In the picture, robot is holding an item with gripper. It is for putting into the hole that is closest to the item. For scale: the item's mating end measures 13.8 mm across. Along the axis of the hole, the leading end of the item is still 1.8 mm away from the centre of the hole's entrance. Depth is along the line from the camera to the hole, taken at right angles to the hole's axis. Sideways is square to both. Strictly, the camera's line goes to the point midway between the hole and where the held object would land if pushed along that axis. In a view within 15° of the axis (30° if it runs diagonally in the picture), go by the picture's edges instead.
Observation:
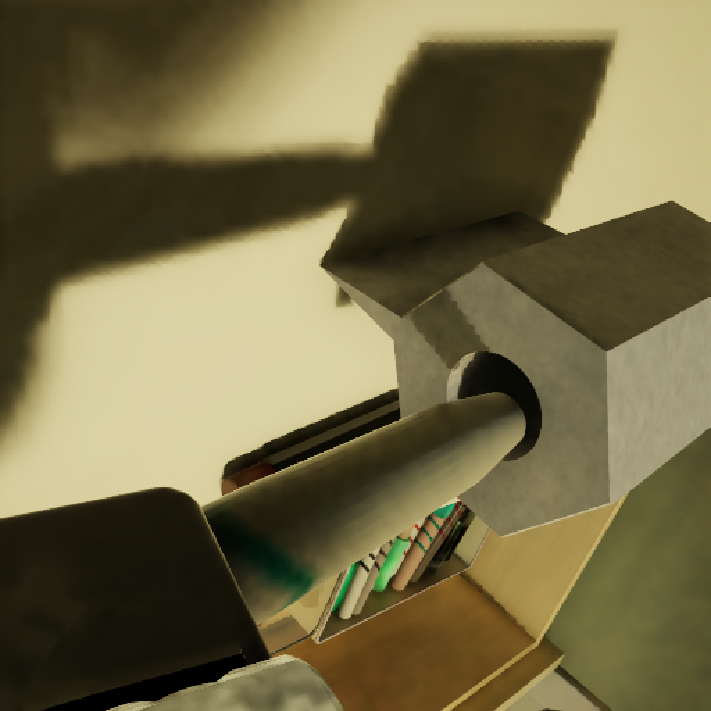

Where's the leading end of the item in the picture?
[502, 418]
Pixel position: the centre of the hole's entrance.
[492, 406]
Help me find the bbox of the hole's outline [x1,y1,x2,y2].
[446, 351, 541, 460]
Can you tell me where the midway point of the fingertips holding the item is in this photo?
[76, 592]
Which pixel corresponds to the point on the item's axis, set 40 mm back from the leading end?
[304, 524]
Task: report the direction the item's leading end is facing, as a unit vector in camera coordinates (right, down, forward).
[0.70, -0.26, 0.66]
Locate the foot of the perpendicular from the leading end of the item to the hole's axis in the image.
[485, 410]
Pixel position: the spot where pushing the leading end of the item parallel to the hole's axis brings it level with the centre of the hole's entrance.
[509, 414]
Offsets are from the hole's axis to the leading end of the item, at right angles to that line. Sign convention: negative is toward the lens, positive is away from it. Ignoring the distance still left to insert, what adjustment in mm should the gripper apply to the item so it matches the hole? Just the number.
2
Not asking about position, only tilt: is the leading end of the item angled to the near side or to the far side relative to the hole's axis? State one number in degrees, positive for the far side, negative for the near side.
-0.9
